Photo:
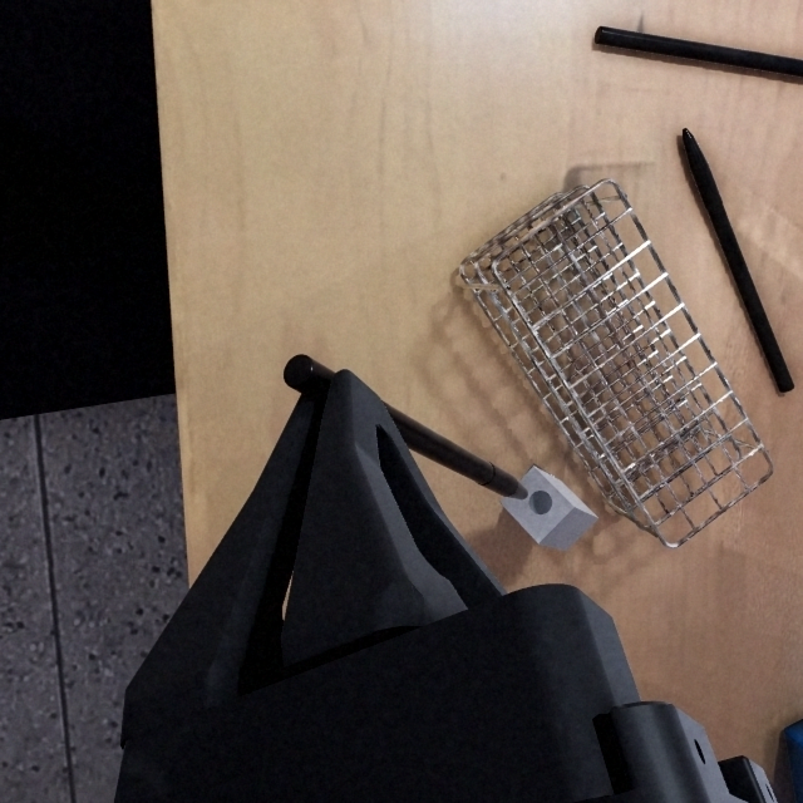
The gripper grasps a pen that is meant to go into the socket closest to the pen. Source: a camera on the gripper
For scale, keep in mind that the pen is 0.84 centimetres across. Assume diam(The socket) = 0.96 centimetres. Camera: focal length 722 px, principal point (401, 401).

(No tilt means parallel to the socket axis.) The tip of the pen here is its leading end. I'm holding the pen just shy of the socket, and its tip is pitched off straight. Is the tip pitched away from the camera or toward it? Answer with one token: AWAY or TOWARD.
TOWARD

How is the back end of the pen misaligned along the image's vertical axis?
Tilted up

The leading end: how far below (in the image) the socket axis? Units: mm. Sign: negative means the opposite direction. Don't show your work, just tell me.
-0.3

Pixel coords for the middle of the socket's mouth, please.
(540, 502)

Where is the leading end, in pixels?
(525, 495)

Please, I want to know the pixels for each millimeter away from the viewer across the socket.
2.5

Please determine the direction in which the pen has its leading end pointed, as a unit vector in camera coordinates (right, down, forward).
[0.48, 0.29, 0.83]

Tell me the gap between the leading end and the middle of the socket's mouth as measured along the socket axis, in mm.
20.6 mm

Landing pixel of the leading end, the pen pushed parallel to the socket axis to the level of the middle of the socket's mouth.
(541, 502)
